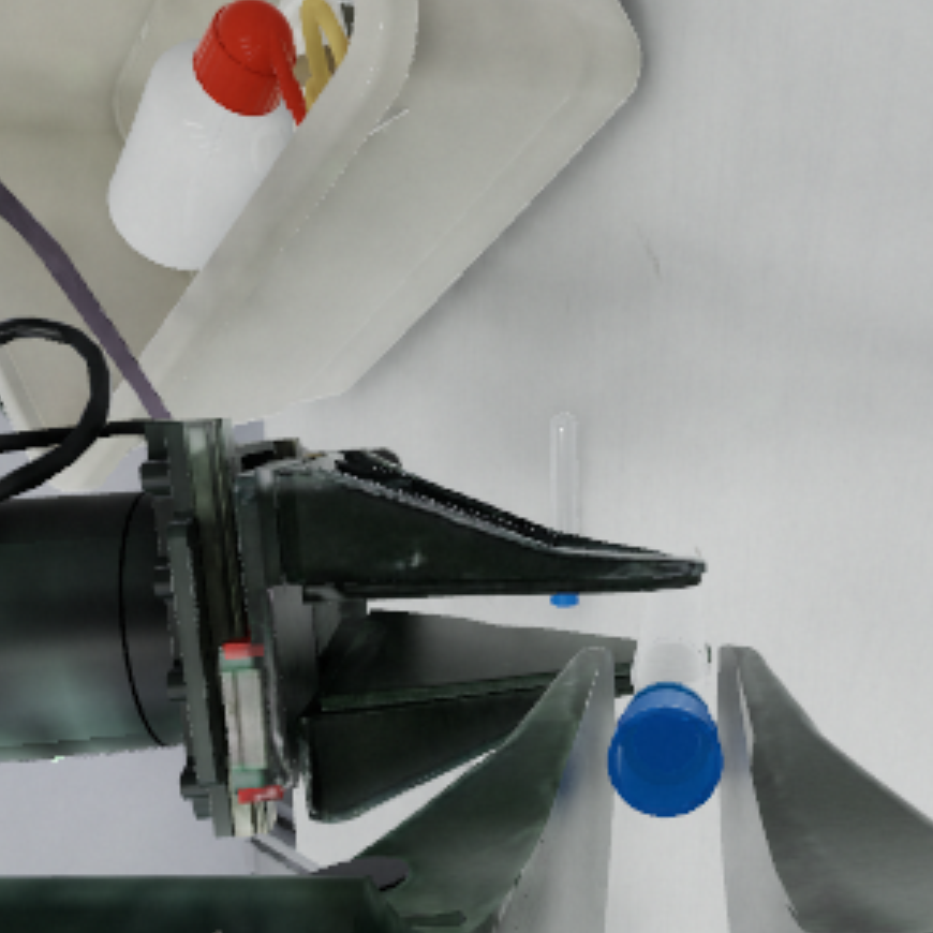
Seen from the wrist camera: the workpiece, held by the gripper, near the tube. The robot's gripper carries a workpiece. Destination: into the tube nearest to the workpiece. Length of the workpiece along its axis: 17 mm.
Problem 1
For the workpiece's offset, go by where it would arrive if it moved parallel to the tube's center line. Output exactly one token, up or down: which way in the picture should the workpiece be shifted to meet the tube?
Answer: down
